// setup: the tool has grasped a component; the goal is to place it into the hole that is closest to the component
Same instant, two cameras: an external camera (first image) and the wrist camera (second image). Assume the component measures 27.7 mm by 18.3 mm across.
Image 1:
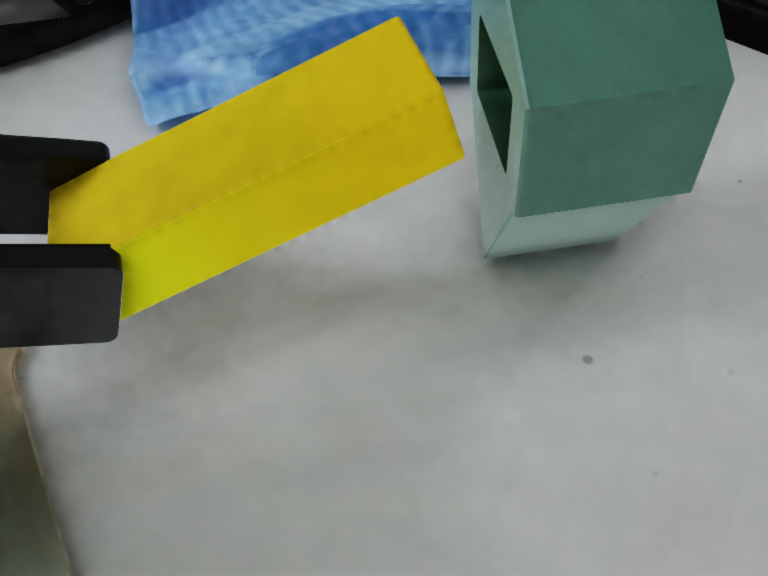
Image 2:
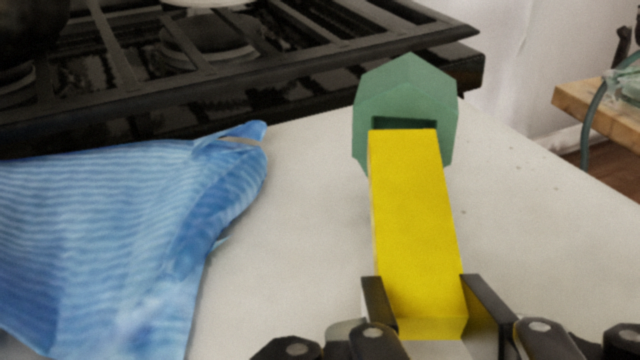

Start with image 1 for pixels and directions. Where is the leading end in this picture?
(432, 85)

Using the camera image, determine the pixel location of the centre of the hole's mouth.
(492, 93)

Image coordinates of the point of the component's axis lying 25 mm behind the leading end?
(321, 139)

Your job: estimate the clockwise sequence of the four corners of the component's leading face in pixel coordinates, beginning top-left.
(398, 12), (443, 88), (467, 159), (423, 82)

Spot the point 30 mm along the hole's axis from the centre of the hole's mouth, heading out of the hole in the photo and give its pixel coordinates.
(347, 114)

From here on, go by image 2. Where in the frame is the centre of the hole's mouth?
(402, 136)

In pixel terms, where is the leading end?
(400, 143)

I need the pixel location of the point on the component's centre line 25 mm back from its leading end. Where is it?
(405, 189)

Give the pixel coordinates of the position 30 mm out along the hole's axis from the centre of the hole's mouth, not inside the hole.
(398, 174)

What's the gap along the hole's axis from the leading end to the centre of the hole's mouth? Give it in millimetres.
12.3 mm

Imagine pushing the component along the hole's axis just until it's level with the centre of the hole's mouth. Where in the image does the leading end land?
(401, 129)

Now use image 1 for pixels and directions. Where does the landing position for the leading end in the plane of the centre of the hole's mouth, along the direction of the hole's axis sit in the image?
(492, 76)

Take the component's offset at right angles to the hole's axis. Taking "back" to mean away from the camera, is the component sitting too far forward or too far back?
too far forward

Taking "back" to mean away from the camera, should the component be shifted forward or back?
back

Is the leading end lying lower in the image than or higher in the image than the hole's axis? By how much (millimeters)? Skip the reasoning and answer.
3.3 mm higher

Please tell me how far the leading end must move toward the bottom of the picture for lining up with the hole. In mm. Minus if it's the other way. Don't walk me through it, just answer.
+3.3

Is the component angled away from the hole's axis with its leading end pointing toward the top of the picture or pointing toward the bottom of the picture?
Up

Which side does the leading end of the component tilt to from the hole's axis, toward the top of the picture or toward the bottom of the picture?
Up

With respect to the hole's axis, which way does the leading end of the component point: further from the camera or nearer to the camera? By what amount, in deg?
1° nearer
